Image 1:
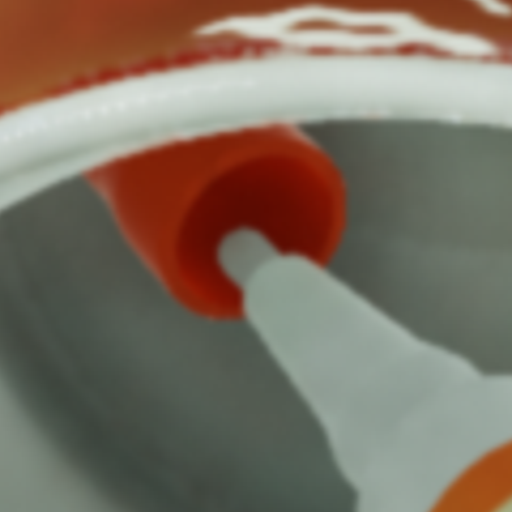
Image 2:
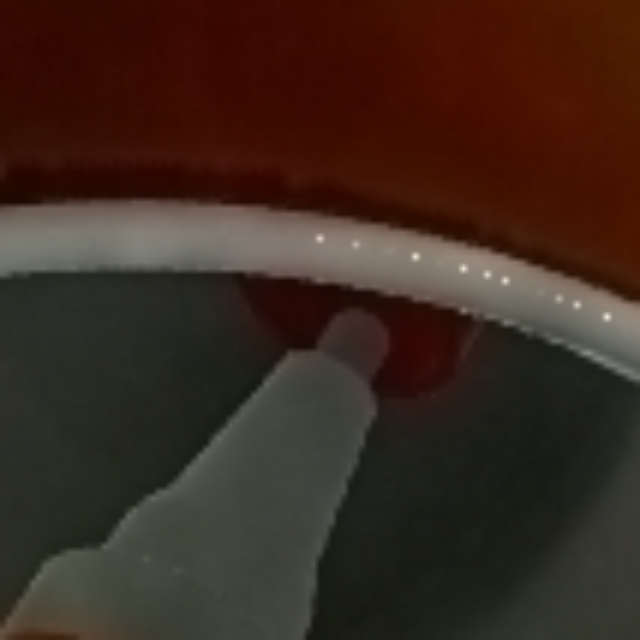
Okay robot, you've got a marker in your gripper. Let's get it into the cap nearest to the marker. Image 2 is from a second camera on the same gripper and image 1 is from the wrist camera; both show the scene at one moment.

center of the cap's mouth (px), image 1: (256, 232)
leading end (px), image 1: (235, 244)
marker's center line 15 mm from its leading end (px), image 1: (370, 382)
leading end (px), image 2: (367, 323)
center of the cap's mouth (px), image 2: (343, 309)
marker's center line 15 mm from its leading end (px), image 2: (250, 516)
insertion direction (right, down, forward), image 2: [0.48, -0.71, 0.52]
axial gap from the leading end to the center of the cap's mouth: 2 mm
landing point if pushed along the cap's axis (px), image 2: (379, 305)
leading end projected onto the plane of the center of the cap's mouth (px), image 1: (220, 229)
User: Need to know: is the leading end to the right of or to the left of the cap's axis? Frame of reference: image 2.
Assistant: right
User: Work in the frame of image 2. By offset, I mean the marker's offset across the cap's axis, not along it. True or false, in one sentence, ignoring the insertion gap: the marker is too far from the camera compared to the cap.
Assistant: False, it is not too far from the camera.
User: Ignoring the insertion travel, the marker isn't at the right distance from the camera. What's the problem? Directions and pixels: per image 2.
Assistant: It's too close to the camera.
